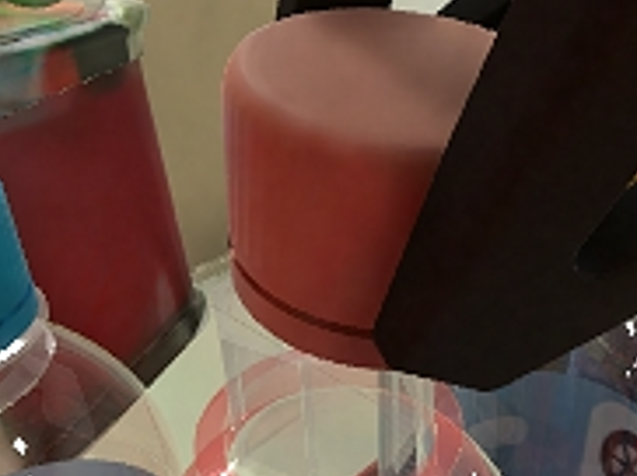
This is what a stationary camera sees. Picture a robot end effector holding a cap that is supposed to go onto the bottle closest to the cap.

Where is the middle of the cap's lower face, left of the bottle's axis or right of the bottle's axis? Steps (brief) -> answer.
Lower end at (384, 258), bottle at (324, 294)
Gap along the axis ≈ 6.3 mm
Pushed straight on, it lands at (385, 311)
Its miss has a component of 60.1 px right
Scale that way ≈ 9.52 px/mm
Offset = 60.1 / 9.52 = 6.3 mm
Answer: Right
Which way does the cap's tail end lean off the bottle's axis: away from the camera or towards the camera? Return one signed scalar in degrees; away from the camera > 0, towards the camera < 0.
-9
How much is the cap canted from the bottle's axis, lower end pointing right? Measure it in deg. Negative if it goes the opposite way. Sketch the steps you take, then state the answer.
Lower end at (384, 258)
20 mm back along its center line: (404, 69)
If it were straight, that would be at (383, 56)
The difference has a component of 18.0 px right
At about 11.9 px/mm, that's 18.0 / 11.9 = 1.5 mm
Its tail end leans asin(1.5 / 20) = 4° that way, so its lower end points left
Answer: -4
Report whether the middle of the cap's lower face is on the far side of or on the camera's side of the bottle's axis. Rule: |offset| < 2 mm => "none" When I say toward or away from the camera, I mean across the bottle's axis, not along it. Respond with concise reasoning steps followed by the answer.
Lower end at (384, 258), bottle at (324, 294)
Gap along the axis ≈ 6.3 mm
Pushed straight on, it lands at (385, 311)
Its miss has a component of 19.3 px towards the camera
Scale that way ≈ 5.23 px/mm
Offset = 19.3 / 5.23 = 3.7 mm
Answer: Camera's side
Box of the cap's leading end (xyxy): [230, 178, 531, 370]
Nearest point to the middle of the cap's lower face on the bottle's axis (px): (321, 242)
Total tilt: 10°
